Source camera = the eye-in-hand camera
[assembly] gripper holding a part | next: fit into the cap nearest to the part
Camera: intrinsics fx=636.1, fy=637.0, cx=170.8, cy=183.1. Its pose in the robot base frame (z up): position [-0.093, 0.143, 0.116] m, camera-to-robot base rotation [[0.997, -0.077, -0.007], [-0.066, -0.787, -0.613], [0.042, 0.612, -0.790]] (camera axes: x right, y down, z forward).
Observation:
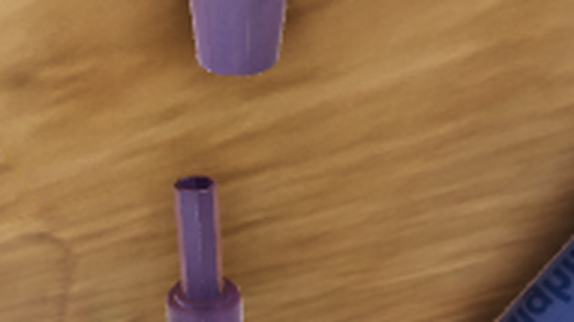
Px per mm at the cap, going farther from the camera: 2.5

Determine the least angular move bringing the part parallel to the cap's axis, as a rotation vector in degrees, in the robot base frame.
[13, 0, 0]
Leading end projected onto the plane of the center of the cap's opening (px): [189, 73]
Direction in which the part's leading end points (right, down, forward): [-0.08, -0.91, -0.41]
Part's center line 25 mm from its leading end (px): [202, 288]

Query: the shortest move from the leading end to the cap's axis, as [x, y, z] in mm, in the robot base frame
[9.2, 0.0, -4.8]
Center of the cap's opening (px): [238, 57]

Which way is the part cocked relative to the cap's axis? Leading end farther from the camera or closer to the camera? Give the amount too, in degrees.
Farther, 13 deg

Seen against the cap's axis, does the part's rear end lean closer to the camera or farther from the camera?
Closer
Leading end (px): [195, 183]

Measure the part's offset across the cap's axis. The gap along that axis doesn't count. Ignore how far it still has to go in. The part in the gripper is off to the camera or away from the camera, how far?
To the camera, 5.5 mm.

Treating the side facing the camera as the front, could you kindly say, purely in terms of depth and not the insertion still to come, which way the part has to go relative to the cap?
Toward the back
